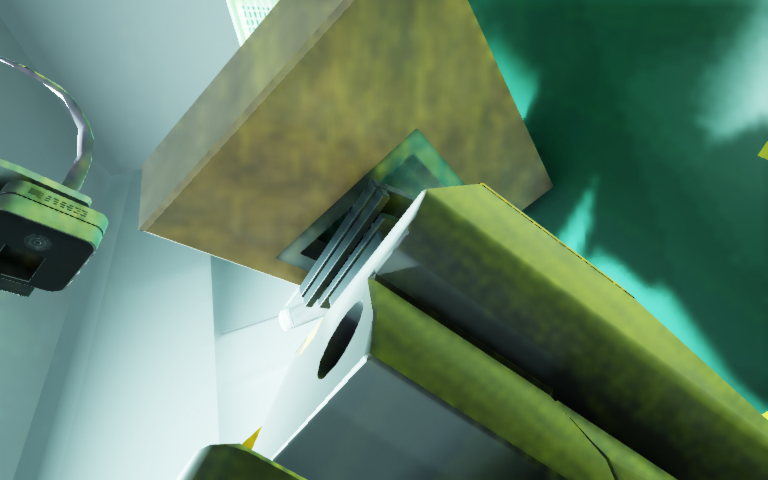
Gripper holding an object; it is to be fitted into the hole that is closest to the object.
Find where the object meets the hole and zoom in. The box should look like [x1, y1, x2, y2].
[200, 50, 540, 390]
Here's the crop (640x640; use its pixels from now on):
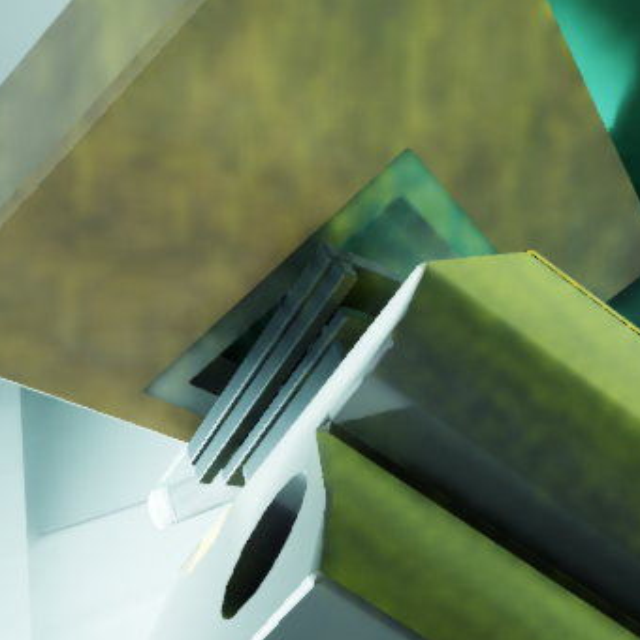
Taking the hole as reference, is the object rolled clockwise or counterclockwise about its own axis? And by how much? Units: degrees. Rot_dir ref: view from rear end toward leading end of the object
Counterclockwise, 16 deg
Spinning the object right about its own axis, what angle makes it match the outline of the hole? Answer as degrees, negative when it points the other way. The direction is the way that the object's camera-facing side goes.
16
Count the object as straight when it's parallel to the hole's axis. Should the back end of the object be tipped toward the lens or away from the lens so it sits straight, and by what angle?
Away from the lens, 5°
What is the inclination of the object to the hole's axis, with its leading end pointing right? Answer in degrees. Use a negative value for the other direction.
1
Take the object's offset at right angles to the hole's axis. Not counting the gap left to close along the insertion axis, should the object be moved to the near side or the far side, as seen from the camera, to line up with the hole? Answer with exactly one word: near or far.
far
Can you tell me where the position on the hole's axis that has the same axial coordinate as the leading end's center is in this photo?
(386, 377)
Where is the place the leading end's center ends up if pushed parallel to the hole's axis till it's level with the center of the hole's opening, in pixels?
(345, 354)
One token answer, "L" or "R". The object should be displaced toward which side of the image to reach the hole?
R
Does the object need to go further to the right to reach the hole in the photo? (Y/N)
Y
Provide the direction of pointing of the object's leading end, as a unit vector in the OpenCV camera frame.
[-0.33, -0.65, 0.68]
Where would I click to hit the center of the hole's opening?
(370, 349)
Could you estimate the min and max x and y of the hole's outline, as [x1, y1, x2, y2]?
[187, 192, 521, 454]
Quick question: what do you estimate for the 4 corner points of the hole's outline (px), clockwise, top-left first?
(187, 382), (399, 192), (521, 320), (350, 454)
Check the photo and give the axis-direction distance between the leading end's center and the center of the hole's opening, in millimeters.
7.2 mm
